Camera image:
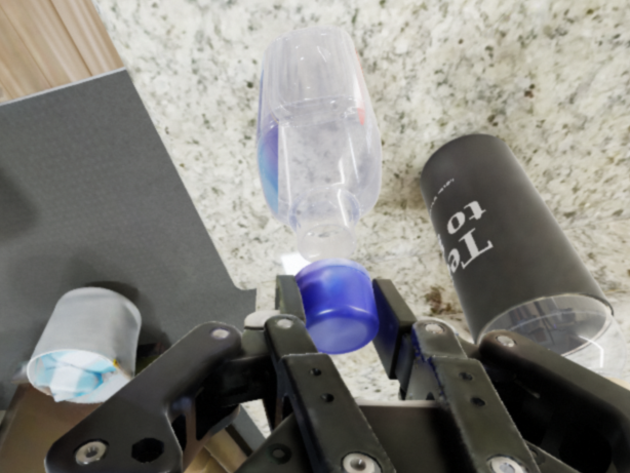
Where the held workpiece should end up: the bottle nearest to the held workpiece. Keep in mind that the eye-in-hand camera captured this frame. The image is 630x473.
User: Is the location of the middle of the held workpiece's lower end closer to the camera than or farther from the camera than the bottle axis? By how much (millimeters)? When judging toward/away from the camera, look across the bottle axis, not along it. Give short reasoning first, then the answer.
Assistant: Leading end at (330, 285), bottle at (326, 244)
Gap along the axis ≈ 24.7 mm
Pushed straight on, it lands at (326, 241)
Its miss has a component of 2.9 px closer to the camera
Scale that way ≈ 1.72 px/mm
Offset = 2.9 / 1.72 = 1.7 mm
Answer: closer, 1.7 mm

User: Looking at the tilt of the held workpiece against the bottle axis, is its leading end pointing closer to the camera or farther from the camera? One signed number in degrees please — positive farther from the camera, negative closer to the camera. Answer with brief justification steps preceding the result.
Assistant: If it were straight, the held workpiece would be seen about 49° from end-on
It's seen about 49° from end-on
Its tail end leans 49 - 49 = 0°
Answer: 0

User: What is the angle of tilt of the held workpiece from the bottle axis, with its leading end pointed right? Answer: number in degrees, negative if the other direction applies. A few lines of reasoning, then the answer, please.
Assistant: Leading end at (330, 285)
20 mm back along its center line: (336, 327)
If it were straight, that would be at (334, 327)
The difference has a component of 1.4 px right
At about 2.83 px/mm, that's 1.4 / 2.83 = 0.5 mm
Its tail end leans asin(0.5 / 20) = 1° that way, so its leading end points left
Answer: -1
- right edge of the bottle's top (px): (357, 241)
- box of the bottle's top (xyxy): [297, 221, 356, 265]
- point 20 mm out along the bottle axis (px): (330, 279)
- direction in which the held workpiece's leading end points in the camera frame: [-0.01, -0.76, 0.65]
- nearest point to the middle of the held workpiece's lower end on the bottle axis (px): (331, 288)
